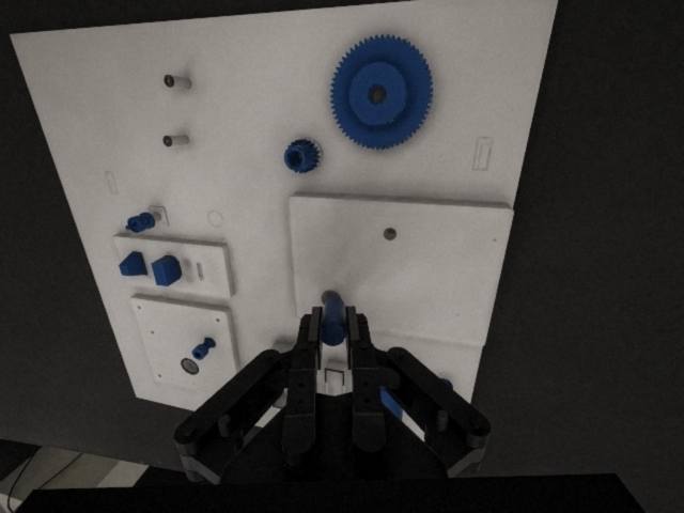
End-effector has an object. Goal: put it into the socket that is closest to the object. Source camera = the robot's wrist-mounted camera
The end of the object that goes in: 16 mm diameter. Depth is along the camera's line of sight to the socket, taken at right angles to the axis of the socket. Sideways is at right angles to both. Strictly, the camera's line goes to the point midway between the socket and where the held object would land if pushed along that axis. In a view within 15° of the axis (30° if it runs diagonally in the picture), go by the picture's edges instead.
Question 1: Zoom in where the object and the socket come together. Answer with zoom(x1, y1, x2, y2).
zoom(270, 260, 380, 370)
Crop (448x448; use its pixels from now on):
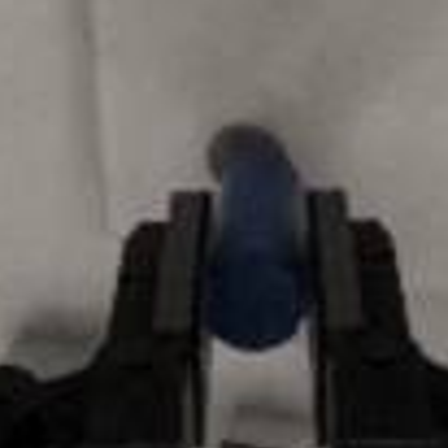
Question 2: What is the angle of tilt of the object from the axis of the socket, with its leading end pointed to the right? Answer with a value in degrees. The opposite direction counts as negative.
-8
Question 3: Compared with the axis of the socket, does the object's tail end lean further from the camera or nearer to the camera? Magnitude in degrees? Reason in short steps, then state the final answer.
Leading end at x=261, y=191
30 mm back along its center line: x=258, y=253
If it were straight, that would be at x=214, y=285
The difference has a component of 42.5 px nearer to the camera
At about 4.73 px/mm, that's 42.5 / 4.73 = 9.0 mm
Its tail end leans asin(9.0 / 30) = 17° that way, so its leading end points further from the camera
So: 17° nearer
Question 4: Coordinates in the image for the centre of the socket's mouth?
x=247, y=161
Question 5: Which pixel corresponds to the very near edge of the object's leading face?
x=279, y=155
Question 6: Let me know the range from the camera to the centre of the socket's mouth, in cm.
25.8 cm
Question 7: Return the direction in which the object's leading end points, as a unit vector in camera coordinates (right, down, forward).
[0.00, -0.19, 0.98]
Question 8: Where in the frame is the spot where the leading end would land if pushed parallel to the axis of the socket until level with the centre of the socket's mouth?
x=274, y=166
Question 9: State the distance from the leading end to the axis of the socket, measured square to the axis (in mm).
5.6
